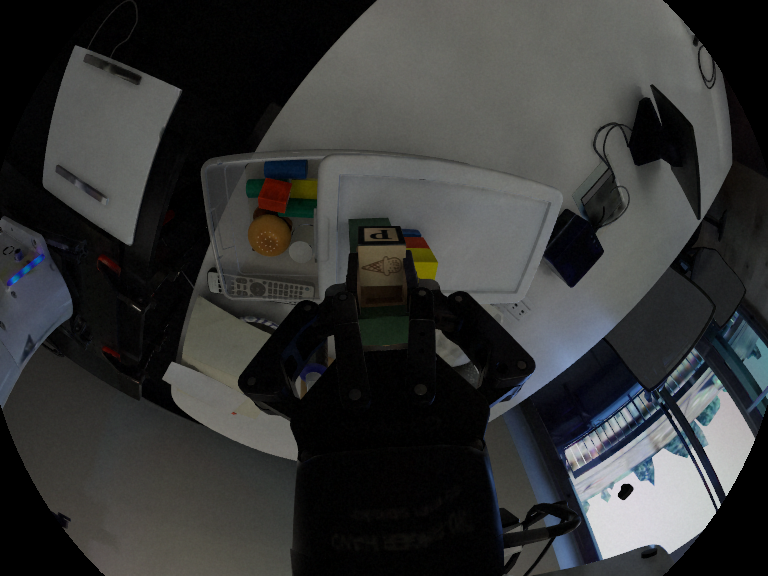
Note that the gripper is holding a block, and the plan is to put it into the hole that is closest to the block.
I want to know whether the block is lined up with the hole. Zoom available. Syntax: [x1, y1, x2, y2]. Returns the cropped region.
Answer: [340, 220, 440, 320]
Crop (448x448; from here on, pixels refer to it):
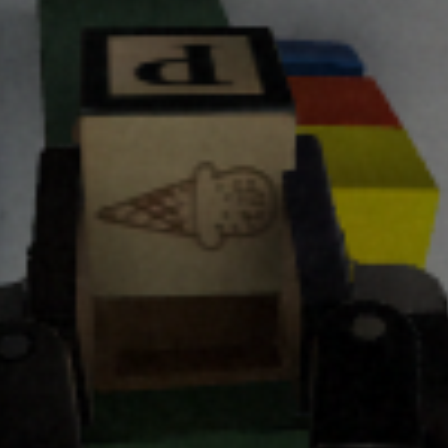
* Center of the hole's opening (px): (204, 313)
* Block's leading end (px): (180, 245)
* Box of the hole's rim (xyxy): [100, 256, 319, 378]
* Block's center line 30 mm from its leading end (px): (184, 70)
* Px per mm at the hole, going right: 6.2
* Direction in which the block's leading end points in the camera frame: [-0.02, 0.81, 0.58]
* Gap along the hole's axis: 13.0 mm
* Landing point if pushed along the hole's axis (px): (179, 313)
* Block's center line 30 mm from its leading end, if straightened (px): (183, 69)

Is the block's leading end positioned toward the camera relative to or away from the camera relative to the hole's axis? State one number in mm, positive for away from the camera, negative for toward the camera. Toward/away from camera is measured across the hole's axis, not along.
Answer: -0.2

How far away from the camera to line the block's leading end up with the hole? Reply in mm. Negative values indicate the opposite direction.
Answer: 0.2
